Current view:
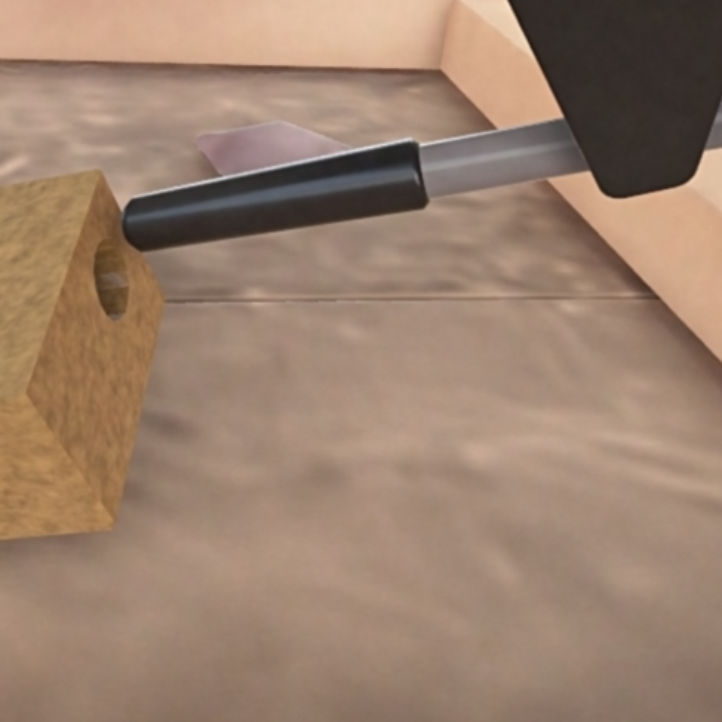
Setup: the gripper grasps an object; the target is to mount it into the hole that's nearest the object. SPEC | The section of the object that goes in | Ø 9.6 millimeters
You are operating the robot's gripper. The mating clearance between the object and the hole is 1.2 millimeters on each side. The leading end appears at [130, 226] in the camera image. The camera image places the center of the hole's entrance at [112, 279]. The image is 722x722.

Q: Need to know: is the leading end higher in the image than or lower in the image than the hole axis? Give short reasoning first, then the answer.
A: Leading end at [130, 226], hole at [112, 279]
Gap along the axis ≈ 4.4 mm
Pushed straight in, it lands at [102, 230]
Its miss has a component of 49.2 px toward the top of the picture
Scale that way ≈ 6.8 px/mm
Offset = 49.2 / 6.8 = 7.2 mm
Answer: higher
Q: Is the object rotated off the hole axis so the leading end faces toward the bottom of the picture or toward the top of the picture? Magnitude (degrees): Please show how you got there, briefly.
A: Leading end at [130, 226]
50 mm back along its center line: [473, 163]
If it were straight, that would be at [474, 170]
The difference has a component of 6.7 px toward the top of the picture
At about 7.47 px/mm, that's 6.7 / 7.47 = 0.9 mm
Its tail end leans asin(0.9 / 50) = 1° that way, so its leading end points toward the bottom of the picture
Answer: 1° down
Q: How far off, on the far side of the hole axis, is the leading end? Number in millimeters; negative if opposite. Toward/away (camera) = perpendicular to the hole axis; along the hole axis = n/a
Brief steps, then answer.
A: Leading end at [130, 226], hole at [112, 279]
Gap along the axis ≈ 4.4 mm
Pushed straight in, it lands at [102, 230]
Its miss has a component of 2.6 px nearer to the camera
Scale that way ≈ 2.8 px/mm
Offset = 2.6 / 2.8 = 0.9 mm
Answer: -0.9
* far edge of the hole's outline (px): [128, 275]
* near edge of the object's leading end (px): [118, 227]
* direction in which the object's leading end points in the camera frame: [-0.95, 0.18, 0.24]
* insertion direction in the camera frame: [-0.96, 0.16, 0.22]
